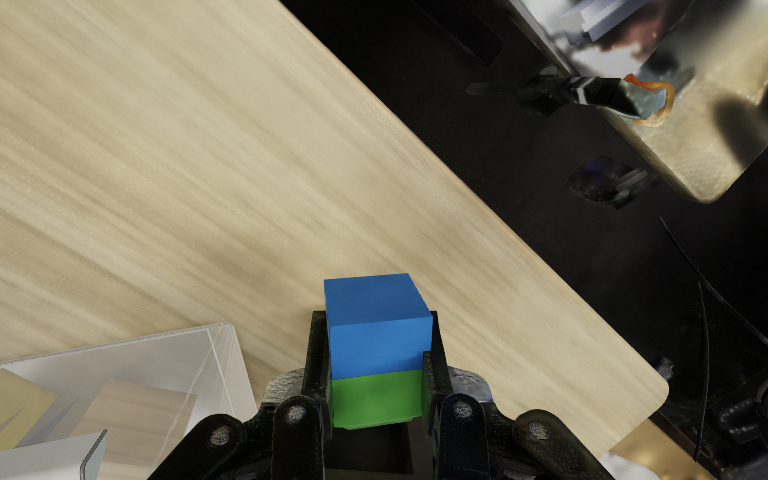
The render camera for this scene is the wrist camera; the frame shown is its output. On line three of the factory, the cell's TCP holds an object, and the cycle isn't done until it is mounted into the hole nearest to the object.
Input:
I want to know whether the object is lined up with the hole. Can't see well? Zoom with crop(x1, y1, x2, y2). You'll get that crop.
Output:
crop(160, 200, 440, 480)
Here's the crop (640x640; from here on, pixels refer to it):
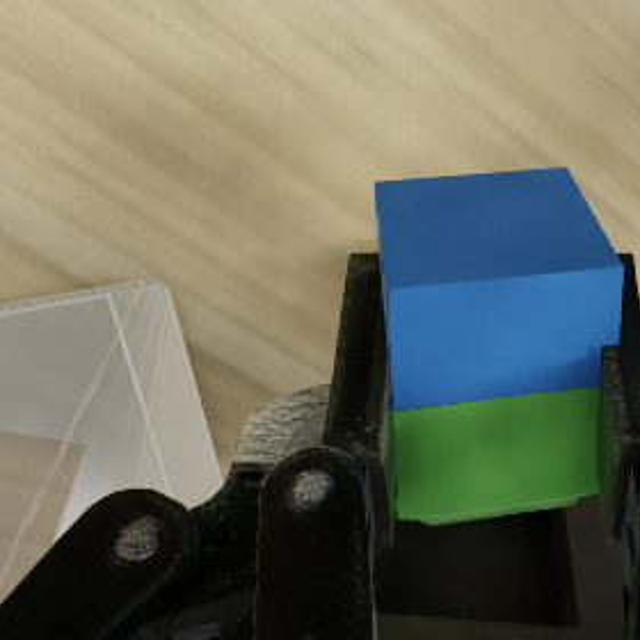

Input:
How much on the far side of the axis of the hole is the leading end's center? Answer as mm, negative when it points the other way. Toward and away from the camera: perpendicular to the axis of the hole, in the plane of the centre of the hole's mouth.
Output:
-0.4

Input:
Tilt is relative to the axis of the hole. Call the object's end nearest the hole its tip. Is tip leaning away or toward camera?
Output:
away

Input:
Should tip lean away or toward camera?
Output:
toward

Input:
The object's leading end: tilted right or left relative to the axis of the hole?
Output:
Right

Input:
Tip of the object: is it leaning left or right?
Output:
Right.

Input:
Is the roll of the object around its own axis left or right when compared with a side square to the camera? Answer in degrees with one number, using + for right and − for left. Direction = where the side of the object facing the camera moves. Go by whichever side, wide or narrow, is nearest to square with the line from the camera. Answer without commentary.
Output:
9

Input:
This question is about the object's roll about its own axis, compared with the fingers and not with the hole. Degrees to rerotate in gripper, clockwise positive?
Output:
+9°

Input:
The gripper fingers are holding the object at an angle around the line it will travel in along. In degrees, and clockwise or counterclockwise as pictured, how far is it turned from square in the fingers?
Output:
9 degrees, counterclockwise

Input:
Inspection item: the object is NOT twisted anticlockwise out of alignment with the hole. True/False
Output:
False

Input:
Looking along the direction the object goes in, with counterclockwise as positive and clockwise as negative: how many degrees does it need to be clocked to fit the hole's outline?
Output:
-8°
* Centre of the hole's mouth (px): (475, 535)
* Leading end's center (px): (489, 454)
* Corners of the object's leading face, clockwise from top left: (400, 410), (550, 392), (589, 505), (414, 530)
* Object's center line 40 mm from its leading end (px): (488, 241)
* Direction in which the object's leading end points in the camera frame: [-0.01, 0.94, 0.35]
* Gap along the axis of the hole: 17.7 mm
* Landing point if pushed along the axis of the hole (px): (474, 537)
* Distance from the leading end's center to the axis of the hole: 0.4 mm
